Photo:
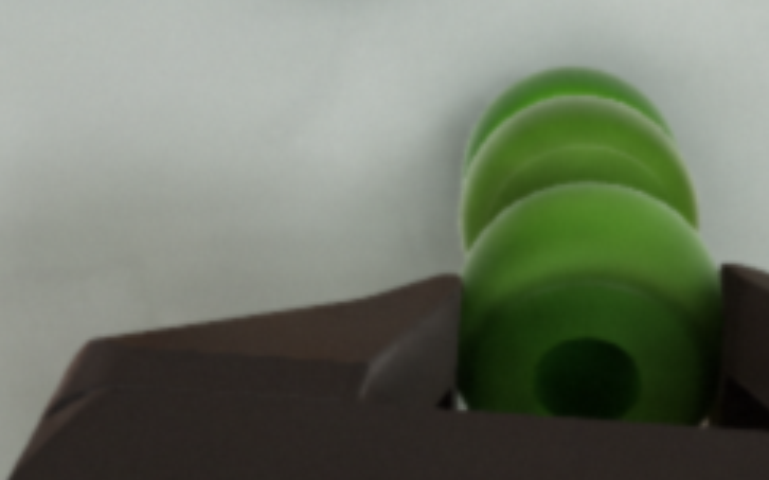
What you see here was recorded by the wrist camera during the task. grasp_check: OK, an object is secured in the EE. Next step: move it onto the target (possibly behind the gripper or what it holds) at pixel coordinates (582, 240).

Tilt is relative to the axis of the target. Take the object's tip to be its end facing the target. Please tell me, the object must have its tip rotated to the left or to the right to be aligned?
To the left.

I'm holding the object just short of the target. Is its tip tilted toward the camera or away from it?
Toward the camera.
